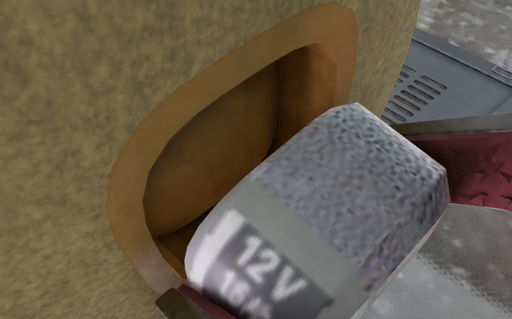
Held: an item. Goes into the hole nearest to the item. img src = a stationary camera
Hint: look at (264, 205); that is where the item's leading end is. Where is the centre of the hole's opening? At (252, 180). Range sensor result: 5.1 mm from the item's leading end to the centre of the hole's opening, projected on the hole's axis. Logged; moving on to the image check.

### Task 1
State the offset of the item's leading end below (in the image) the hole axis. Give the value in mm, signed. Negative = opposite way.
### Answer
2.9

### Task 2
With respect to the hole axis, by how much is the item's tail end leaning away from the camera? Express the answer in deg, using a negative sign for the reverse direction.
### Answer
11

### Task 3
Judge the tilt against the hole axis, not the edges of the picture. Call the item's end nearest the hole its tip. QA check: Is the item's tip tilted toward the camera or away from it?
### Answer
The tip is tilted 11° toward the camera.

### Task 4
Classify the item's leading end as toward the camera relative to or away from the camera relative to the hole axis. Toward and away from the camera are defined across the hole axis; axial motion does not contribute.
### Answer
away

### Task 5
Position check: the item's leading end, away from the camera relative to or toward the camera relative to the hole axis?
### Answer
away

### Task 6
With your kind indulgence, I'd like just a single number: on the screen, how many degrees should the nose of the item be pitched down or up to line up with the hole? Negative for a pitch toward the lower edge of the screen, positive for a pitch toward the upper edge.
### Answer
-3°

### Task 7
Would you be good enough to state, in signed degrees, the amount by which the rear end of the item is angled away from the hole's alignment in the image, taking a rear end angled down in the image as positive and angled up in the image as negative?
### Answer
+3°
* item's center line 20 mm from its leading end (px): (326, 262)
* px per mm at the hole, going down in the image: 4.2
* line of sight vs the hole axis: 61°
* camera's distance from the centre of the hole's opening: 8.6 cm
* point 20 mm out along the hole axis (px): (316, 230)
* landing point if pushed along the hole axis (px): (250, 194)
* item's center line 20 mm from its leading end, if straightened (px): (327, 257)
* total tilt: 12°
